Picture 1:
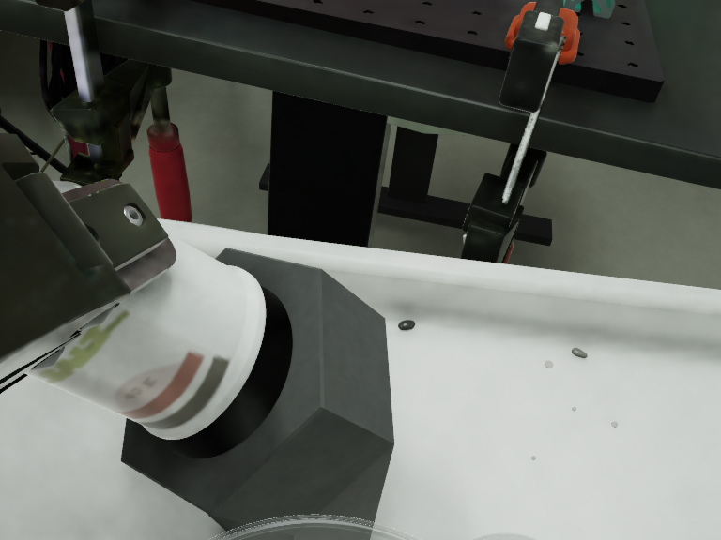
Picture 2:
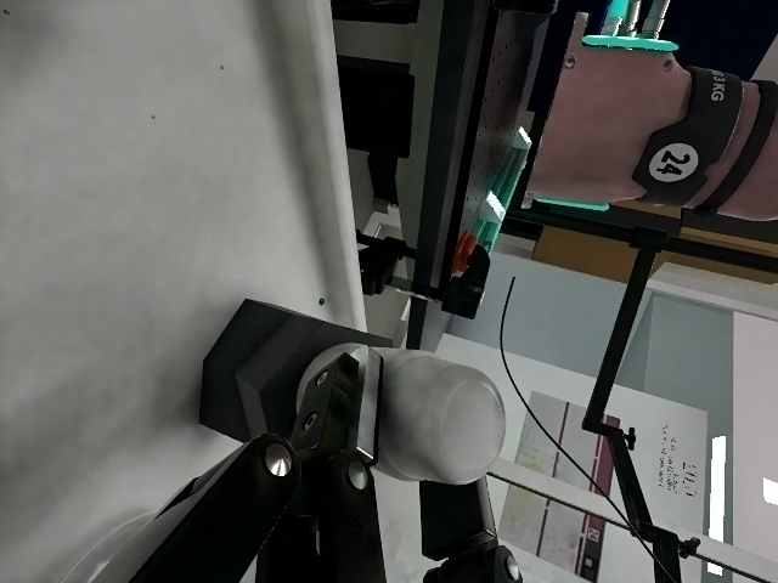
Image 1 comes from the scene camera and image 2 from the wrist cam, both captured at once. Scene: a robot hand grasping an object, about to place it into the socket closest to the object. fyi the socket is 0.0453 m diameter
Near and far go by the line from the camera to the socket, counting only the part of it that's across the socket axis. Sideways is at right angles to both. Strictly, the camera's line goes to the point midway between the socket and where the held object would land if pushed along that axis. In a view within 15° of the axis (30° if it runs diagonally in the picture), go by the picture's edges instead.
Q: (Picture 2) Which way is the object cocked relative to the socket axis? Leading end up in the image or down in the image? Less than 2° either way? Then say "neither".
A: Down

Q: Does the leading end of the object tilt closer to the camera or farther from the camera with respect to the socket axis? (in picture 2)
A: Farther
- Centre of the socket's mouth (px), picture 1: (217,366)
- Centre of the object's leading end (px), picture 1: (203,351)
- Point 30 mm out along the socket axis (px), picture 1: (125,321)
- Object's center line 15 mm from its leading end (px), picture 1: (153,327)
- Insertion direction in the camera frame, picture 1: [0.51, 0.43, 0.75]
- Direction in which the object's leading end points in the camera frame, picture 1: [0.63, 0.45, 0.63]
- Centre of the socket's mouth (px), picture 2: (341,403)
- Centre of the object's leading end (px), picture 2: (348,398)
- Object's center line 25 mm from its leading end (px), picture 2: (381,405)
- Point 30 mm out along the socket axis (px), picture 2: (382,426)
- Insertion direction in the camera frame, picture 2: [-0.58, -0.04, 0.82]
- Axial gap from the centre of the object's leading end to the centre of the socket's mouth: 4 mm
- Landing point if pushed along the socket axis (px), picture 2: (343,396)
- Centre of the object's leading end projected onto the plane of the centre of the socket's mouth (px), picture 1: (214,357)

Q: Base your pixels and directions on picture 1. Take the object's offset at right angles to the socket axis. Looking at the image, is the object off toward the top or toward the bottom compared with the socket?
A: It's off toward the top of the image.

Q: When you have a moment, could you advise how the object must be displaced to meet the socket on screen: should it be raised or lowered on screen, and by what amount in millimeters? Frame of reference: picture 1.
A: Lowered, 2 mm

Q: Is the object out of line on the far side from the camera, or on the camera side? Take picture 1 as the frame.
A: On the far side from the camera, 3 mm.
